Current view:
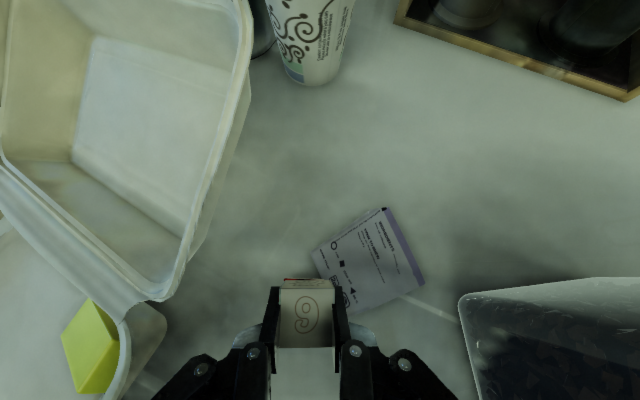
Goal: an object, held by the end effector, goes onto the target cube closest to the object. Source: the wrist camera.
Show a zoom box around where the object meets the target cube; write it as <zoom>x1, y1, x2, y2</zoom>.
<zoom>250, 260, 360, 370</zoom>
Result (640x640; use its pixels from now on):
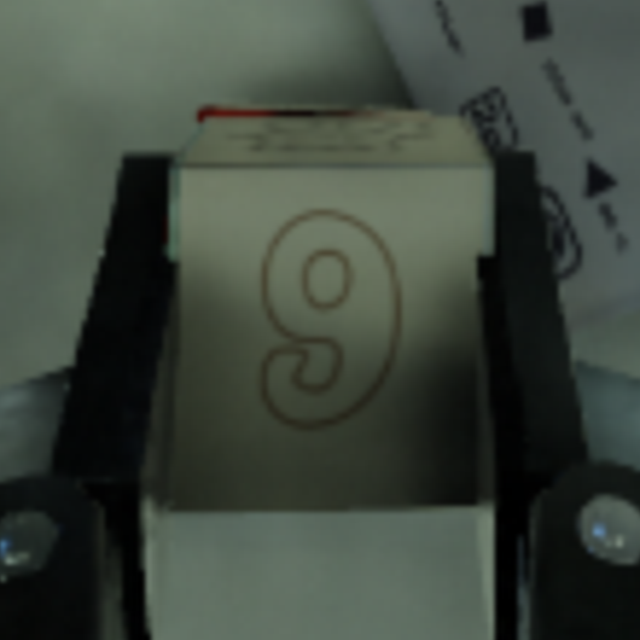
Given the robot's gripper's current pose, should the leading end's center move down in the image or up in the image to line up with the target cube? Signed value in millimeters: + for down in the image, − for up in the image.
0
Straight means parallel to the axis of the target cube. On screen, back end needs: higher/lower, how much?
Higher, 6°
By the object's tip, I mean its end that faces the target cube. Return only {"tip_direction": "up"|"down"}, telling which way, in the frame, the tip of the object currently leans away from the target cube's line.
{"tip_direction": "up"}
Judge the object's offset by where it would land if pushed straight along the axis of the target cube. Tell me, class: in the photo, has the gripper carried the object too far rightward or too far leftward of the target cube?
It has carried it too far rightward.
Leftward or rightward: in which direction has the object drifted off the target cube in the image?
Rightward
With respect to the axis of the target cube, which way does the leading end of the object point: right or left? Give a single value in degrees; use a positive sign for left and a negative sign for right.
1
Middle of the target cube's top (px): (311, 244)
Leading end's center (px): (334, 254)
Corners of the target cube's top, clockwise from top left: (195, 105), (440, 114), (433, 391), (175, 382)
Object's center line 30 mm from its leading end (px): (330, 334)
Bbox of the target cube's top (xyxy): [175, 105, 440, 391]
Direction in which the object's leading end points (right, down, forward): [-0.04, 0.19, 0.98]
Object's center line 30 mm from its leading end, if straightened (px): (322, 296)
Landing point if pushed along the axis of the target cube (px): (336, 247)
